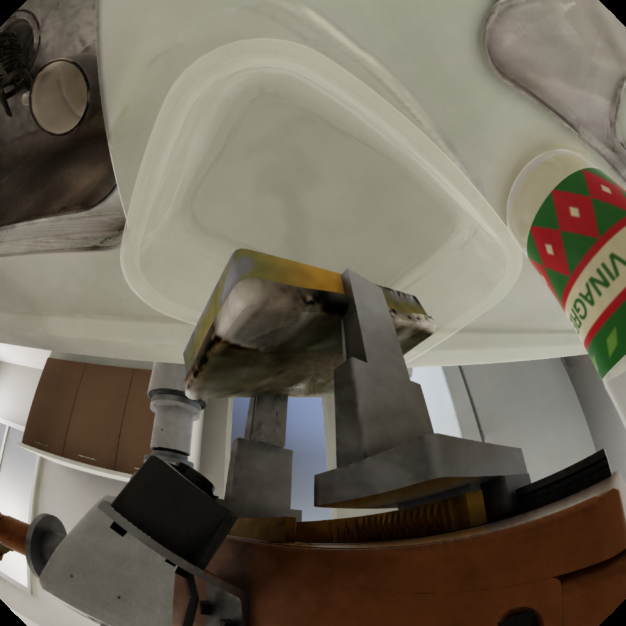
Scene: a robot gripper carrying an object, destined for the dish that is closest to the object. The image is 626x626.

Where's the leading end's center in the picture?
[305, 322]
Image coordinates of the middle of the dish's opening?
[341, 279]
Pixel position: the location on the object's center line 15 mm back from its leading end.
[315, 353]
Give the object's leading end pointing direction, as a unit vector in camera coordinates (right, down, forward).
[-0.29, -0.80, 0.52]
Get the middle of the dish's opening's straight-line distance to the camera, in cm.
12.6 cm
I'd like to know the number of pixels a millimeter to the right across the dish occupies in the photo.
2.3
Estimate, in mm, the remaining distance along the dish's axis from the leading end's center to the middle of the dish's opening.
13.8 mm
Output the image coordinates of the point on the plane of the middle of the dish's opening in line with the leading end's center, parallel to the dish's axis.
[303, 298]
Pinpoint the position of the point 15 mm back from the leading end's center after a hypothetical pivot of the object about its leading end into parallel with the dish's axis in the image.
[307, 353]
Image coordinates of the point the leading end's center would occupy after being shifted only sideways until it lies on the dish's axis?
[345, 303]
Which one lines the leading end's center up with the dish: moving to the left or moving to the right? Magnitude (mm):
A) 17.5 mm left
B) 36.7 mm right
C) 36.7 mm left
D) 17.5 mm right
D
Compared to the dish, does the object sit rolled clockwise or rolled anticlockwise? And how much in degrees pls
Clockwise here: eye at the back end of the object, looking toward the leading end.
0°
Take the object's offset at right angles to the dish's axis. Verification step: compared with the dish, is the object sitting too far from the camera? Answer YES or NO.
YES
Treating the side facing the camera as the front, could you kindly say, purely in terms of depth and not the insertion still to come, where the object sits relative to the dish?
Behind it
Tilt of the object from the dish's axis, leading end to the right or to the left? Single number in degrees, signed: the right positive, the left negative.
-13
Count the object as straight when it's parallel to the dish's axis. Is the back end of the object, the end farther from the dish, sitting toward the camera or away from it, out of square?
Away from it
